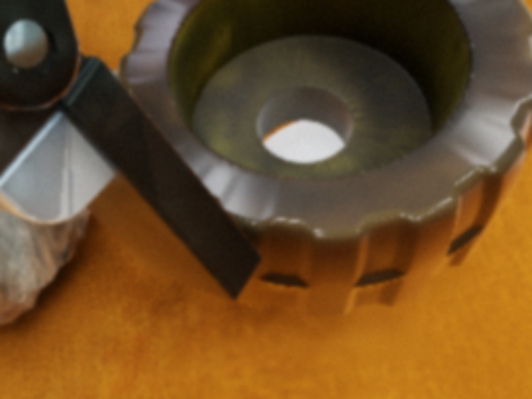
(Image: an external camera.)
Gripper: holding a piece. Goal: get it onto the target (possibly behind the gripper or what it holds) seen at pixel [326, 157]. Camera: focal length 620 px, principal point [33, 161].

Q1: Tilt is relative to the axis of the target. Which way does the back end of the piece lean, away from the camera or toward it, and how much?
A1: Toward the camera, 3 degrees.
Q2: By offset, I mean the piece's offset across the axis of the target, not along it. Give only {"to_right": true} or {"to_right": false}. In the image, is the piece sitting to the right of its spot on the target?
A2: {"to_right": false}
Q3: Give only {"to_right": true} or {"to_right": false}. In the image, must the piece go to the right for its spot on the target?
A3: {"to_right": true}
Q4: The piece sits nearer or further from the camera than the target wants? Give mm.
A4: Nearer, 4.1 mm.
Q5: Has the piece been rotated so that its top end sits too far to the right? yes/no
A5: yes
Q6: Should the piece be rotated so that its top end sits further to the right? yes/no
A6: no
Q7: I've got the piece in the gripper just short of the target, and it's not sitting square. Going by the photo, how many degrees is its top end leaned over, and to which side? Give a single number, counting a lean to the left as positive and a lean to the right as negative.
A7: -4°
